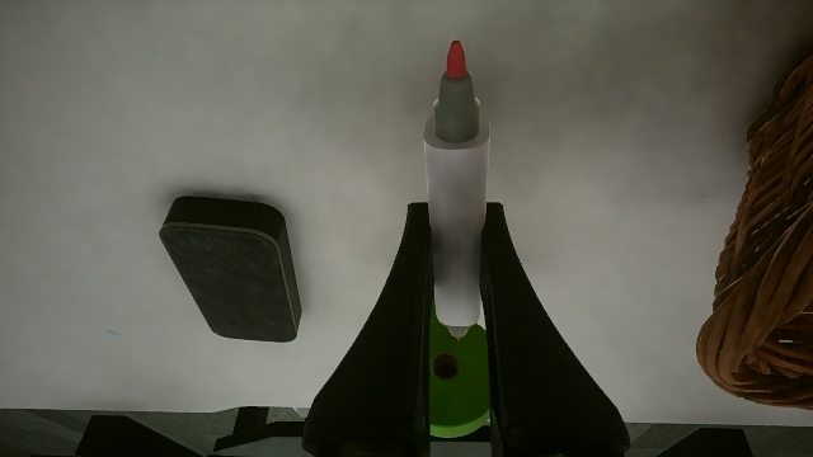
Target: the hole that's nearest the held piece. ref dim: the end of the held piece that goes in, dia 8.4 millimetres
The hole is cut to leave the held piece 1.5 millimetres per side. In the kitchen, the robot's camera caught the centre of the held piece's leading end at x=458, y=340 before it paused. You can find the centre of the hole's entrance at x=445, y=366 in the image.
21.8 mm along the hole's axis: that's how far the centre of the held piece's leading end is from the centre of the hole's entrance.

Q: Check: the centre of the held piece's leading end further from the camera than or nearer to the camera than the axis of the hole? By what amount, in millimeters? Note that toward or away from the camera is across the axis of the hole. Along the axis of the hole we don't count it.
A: further, 2 mm
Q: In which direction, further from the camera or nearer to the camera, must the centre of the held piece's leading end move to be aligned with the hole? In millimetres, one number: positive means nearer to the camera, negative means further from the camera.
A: +2
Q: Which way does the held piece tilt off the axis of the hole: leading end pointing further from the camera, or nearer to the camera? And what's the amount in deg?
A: nearer, 6°
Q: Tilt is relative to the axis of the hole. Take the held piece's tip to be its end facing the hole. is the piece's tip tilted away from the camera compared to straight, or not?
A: no
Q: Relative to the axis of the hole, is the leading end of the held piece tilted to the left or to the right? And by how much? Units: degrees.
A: 0°
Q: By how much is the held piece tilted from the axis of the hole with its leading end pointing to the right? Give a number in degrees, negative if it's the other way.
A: 0
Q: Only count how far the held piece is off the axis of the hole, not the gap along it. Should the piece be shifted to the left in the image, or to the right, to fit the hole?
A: It should be shifted to the left.
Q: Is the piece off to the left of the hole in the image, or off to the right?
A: It's off to the right.
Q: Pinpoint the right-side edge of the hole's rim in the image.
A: x=458, y=366
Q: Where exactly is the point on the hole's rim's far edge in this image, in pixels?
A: x=445, y=353
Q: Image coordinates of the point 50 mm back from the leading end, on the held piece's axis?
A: x=457, y=261
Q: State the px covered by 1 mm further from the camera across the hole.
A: 2.2
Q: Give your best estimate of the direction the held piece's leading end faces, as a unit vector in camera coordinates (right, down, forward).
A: [0.08, 0.69, 0.72]
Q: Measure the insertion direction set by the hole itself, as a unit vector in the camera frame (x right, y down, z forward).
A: [0.09, 0.61, 0.79]
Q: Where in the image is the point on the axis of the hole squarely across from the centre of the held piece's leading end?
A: x=444, y=345
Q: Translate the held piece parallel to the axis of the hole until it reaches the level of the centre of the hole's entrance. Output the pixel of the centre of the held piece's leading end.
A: x=458, y=361
